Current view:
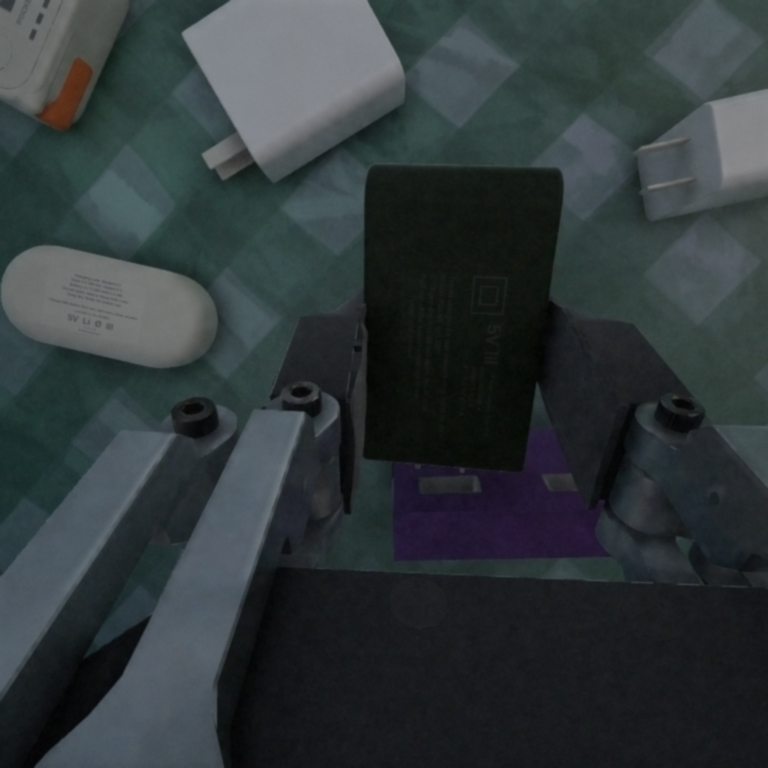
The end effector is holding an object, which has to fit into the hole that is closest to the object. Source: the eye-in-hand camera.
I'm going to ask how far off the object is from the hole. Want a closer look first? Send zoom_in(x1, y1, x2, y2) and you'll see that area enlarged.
zoom_in(290, 230, 590, 530)
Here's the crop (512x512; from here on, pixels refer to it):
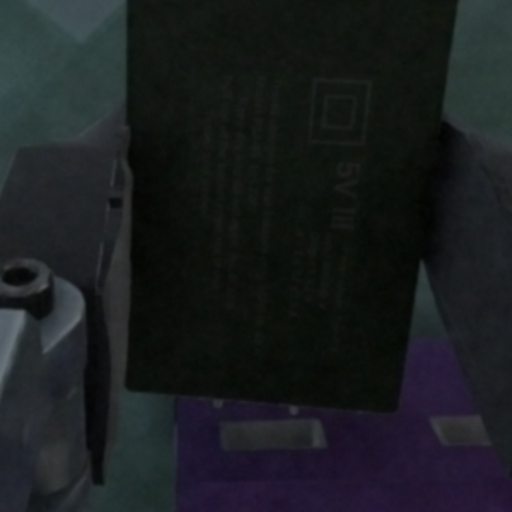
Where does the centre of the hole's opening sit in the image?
[271, 434]
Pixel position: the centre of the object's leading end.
[255, 403]
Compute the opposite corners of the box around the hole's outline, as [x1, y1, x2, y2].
[225, 420, 320, 448]
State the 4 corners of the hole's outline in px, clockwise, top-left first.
[225, 422], [313, 420], [320, 446], [227, 448]
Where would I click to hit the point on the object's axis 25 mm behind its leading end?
[265, 266]
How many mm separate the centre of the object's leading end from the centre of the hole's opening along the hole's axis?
7.8 mm
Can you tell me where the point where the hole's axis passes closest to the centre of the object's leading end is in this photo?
[272, 395]
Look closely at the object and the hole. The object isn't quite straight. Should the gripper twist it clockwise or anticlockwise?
anticlockwise
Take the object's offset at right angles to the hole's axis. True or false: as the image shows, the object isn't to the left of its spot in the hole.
False
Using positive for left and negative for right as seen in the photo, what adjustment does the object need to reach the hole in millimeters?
-2.8 mm
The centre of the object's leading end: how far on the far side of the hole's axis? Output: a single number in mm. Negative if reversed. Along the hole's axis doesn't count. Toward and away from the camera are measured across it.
-2.6
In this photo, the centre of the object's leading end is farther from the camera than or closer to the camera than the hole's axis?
Closer
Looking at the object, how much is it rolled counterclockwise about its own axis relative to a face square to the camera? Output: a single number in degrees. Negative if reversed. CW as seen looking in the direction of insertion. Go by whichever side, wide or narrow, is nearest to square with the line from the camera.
0.7
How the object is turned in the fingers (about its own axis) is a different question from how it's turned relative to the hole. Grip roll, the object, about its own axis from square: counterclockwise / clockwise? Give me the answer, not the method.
Clockwise
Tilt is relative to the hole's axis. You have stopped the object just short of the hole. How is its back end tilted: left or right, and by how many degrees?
Right, 3.3°
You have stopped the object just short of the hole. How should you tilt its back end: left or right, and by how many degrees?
Left, 3.3°
